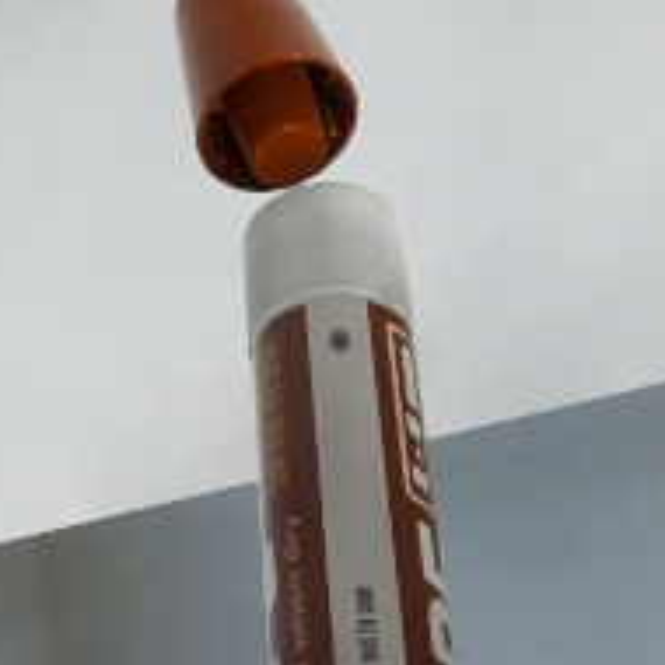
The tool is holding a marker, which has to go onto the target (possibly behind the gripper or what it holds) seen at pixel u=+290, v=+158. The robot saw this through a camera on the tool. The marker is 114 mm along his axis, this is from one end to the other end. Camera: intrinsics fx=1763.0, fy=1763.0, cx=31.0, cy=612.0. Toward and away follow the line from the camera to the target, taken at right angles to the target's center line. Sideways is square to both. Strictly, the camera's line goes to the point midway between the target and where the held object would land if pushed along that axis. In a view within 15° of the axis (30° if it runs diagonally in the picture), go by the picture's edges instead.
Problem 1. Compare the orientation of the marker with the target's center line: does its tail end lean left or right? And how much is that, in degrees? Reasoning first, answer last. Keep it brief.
Leading end at (321, 239)
50 mm back along its center line: (355, 607)
If it were straight, that would be at (452, 581)
The difference has a component of 99.7 px left
At about 10.51 px/mm, that's 99.7 / 10.51 = 9.5 mm
Its tail end leans asin(9.5 / 50) = 11° that way, so its leading end points right
Answer: left, 11°
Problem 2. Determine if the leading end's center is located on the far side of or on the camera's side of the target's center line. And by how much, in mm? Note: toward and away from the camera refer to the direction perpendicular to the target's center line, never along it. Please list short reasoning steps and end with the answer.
Leading end at (321, 239), target at (290, 158)
Gap along the axis ≈ 4.4 mm
Pushed straight on, it lands at (311, 214)
Its miss has a component of 60.2 px away from the camera
Scale that way ≈ 6.62 px/mm
Offset = 60.2 / 6.62 = 9.1 mm
Answer: far side, 9.1 mm
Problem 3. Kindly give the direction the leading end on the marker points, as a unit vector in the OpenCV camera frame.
[0.02, -0.84, 0.55]
